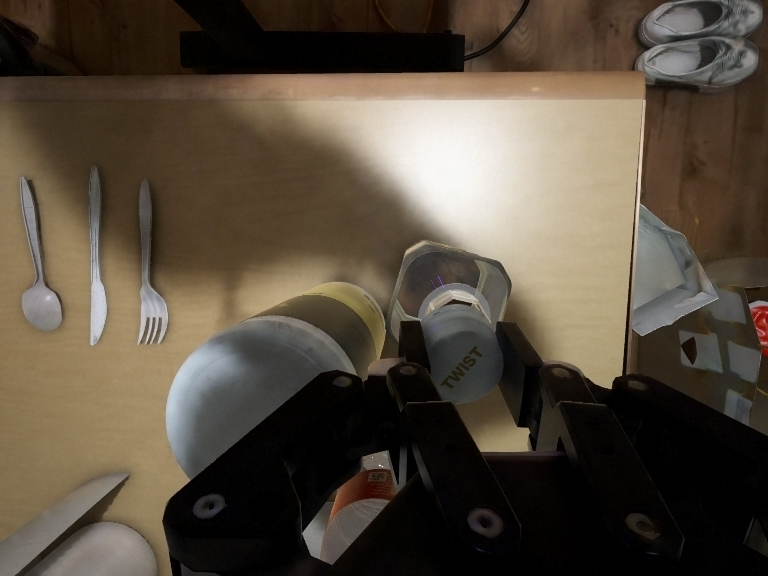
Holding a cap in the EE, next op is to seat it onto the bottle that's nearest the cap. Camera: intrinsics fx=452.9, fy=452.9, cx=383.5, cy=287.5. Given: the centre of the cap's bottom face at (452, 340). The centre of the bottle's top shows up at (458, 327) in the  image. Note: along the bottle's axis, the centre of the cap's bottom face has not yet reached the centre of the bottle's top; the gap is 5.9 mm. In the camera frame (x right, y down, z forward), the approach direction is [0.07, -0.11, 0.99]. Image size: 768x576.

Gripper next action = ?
Tilt the cap's back end 5 degrees left and 13 degrees up in the image, pivoting on its leading end. Move the cap 3 mm right and 4 mm up in the image. Then push it straight on.
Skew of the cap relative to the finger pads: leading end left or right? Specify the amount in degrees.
0 degrees
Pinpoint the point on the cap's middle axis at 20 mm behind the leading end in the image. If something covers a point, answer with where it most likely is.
(462, 366)
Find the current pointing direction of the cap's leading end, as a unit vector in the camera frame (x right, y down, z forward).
[-0.02, -0.33, 0.94]
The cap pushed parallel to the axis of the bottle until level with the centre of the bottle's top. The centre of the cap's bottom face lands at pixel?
(451, 337)
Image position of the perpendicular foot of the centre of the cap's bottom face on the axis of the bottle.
(459, 330)
